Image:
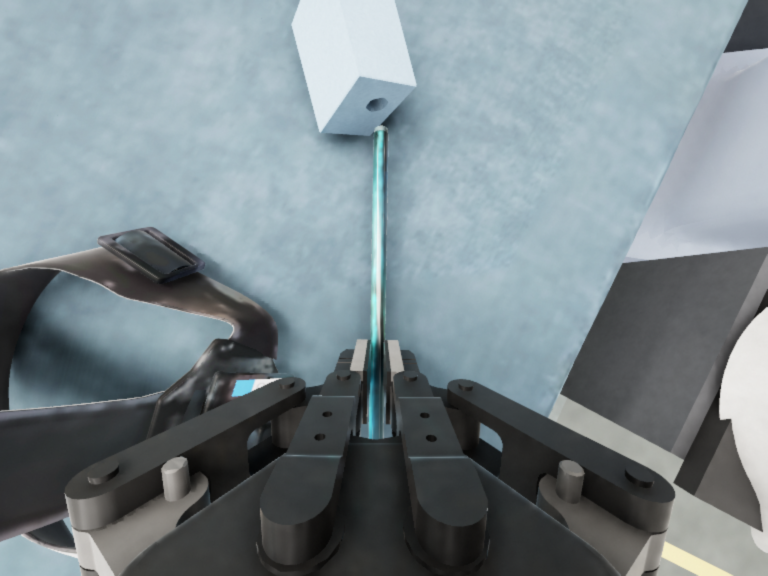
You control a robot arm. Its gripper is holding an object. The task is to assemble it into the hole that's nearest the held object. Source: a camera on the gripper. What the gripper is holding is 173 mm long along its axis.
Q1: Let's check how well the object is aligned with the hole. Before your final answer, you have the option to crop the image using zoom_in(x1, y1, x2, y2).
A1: zoom_in(300, 60, 430, 190)
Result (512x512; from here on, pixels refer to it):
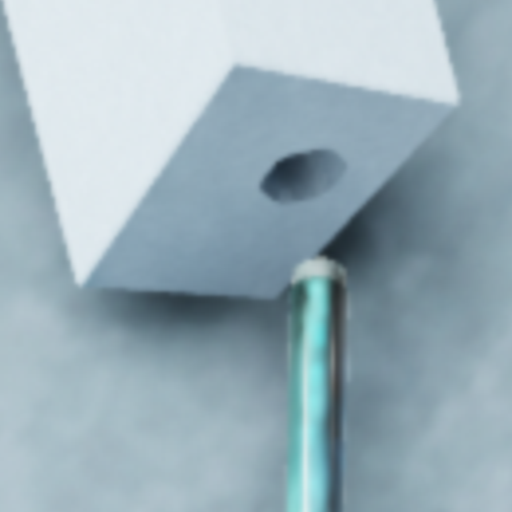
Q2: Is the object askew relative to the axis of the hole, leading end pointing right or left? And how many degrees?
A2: 15 deg right
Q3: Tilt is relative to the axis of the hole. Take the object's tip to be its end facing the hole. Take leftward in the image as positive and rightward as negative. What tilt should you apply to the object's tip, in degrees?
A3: 15°
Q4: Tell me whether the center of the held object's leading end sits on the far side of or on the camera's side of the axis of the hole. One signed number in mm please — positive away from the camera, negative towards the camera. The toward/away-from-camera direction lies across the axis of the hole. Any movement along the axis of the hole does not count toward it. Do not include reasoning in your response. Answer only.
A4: 5.6
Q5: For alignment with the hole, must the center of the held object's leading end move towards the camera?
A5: yes
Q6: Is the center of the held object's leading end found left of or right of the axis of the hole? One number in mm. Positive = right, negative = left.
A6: -0.9
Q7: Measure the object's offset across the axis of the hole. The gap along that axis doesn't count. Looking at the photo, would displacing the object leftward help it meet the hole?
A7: No
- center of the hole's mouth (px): (303, 176)
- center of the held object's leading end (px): (319, 268)
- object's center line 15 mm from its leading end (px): (317, 386)
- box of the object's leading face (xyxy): [293, 254, 345, 281]
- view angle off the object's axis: 63 deg
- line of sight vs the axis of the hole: 61 deg
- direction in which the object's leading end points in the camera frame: [0.02, -1.00, 0.01]
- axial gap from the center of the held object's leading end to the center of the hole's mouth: 8.5 mm
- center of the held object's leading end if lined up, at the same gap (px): (321, 244)
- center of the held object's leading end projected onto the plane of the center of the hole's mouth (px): (302, 203)
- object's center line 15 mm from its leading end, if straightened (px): (349, 383)
